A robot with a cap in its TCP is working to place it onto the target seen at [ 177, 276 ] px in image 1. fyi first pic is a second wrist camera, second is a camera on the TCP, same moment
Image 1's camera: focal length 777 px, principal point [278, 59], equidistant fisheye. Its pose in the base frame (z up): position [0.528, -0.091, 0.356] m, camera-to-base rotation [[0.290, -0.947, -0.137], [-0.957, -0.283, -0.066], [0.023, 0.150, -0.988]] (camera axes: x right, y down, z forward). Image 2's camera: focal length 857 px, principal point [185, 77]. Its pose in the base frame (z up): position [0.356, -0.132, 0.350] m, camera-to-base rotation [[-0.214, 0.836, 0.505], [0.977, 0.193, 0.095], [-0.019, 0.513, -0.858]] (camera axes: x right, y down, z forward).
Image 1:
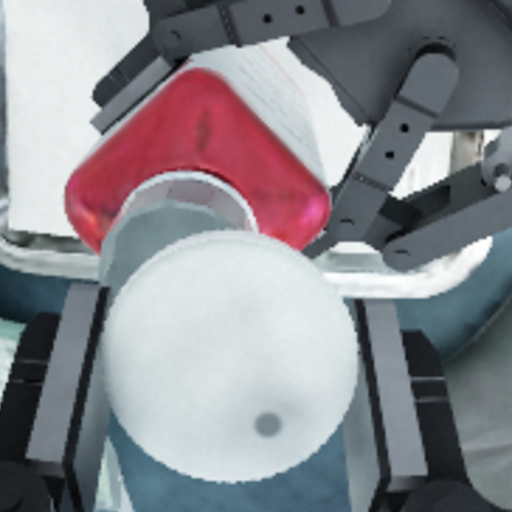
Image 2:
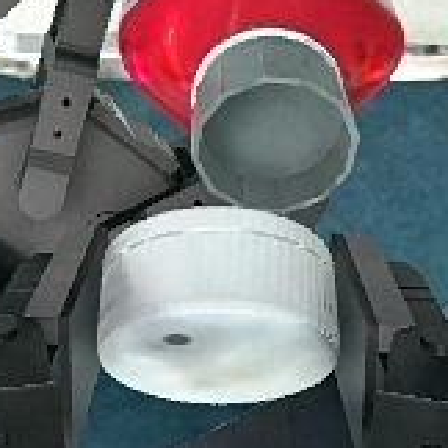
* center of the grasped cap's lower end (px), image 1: [230, 344]
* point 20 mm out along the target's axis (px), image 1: [167, 319]
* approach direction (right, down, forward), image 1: [-0.02, -0.15, 0.99]
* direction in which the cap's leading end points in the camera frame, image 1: [-0.05, 0.18, 0.98]
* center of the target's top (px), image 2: [274, 148]
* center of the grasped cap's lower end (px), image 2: [217, 266]
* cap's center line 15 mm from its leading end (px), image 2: [217, 347]
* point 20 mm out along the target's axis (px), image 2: [281, 210]
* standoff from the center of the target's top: 32 mm
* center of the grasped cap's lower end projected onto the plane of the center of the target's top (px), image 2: [215, 158]
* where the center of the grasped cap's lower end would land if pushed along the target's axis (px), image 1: [235, 269]
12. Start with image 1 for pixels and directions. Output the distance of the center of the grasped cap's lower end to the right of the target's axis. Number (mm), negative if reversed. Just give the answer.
12
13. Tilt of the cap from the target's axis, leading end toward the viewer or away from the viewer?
away
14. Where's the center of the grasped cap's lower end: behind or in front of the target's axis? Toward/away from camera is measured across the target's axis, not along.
in front
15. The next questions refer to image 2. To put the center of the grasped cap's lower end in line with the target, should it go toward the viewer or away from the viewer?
toward
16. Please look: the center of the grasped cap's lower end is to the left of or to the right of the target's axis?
left
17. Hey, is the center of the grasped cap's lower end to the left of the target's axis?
yes
